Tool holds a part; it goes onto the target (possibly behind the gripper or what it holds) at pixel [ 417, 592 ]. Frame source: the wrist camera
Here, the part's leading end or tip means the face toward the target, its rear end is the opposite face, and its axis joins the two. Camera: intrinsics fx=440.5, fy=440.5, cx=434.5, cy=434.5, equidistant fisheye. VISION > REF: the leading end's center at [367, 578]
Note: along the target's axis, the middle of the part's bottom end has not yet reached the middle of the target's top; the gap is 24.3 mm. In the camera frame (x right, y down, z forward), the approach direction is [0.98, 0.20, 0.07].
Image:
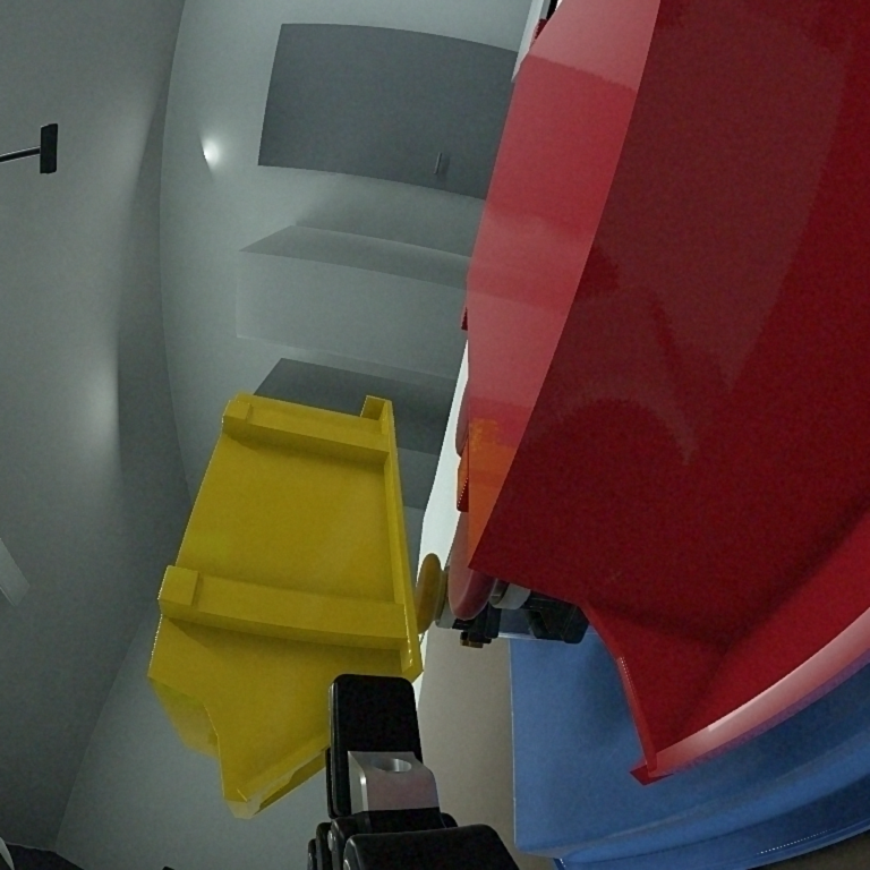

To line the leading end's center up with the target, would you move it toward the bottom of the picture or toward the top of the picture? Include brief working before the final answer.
Leading end at [367, 578], target at [417, 592]
Gap along the axis ≈ 24.3 mm
Pushed straight on, it lands at [418, 588]
Its miss has a component of 4.1 px toward the top of the picture
Scale that way ≈ 2.07 px/mm
Offset = 4.1 / 2.07 = 2.0 mm
Final answer: down
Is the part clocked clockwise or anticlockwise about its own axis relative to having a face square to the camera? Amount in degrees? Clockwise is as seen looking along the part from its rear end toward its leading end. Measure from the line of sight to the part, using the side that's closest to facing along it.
35 degrees anticlockwise
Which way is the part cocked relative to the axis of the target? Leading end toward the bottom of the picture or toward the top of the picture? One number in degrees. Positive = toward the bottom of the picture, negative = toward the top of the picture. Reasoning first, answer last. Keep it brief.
Leading end at [367, 578]
50 mm back along its center line: [261, 562]
If it were straight, that would be at [266, 555]
The difference has a component of 7.8 px toward the bottom of the picture
At about 2.12 px/mm, that's 7.8 / 2.12 = 3.7 mm
Its rear end leans asin(3.7 / 50) = 4° that way, so its leading end points toward the top of the picture
Final answer: -4
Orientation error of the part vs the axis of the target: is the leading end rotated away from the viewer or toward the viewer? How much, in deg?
13 degrees away
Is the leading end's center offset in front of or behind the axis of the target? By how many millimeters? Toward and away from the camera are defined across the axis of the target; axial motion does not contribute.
Can't tell exactly from this view: probably between 10.0 mm in front and 12.0 mm behind. I'd look again from closer, or from another side.
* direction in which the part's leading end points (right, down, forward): [0.93, 0.20, 0.31]
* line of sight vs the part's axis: 77 degrees
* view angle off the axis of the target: 84 degrees
